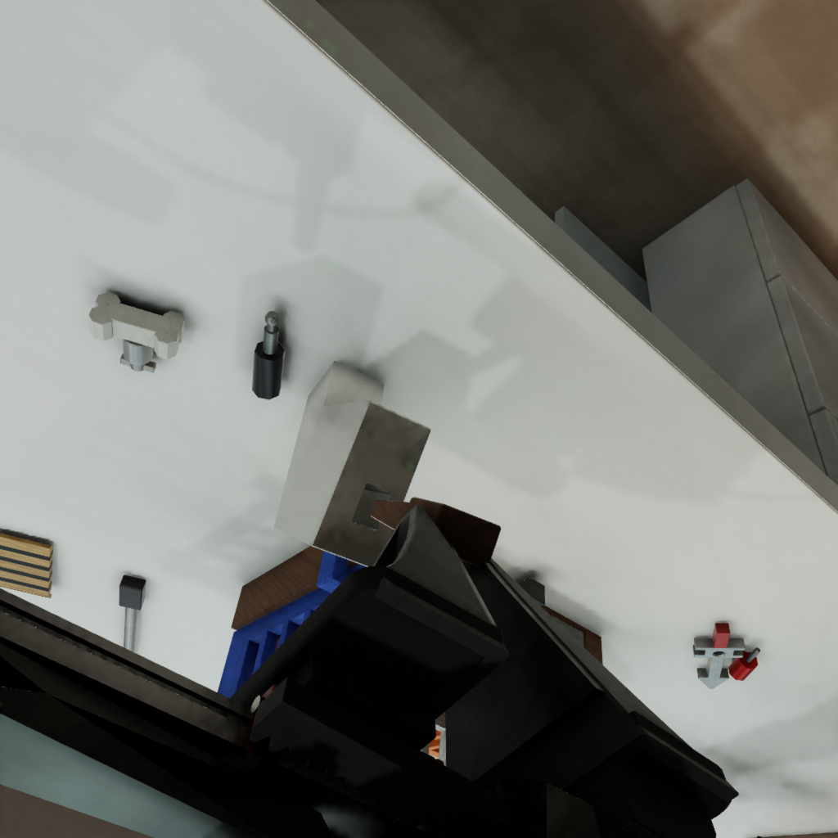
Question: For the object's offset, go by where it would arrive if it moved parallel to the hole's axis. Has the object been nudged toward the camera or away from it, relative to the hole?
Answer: Toward it
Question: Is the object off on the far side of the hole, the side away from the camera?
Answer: No
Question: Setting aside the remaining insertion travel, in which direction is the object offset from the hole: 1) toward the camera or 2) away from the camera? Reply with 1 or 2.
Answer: 1
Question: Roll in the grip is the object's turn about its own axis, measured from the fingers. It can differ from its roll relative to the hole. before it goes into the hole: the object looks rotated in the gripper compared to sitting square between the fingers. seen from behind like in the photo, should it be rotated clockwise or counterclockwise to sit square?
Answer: clockwise
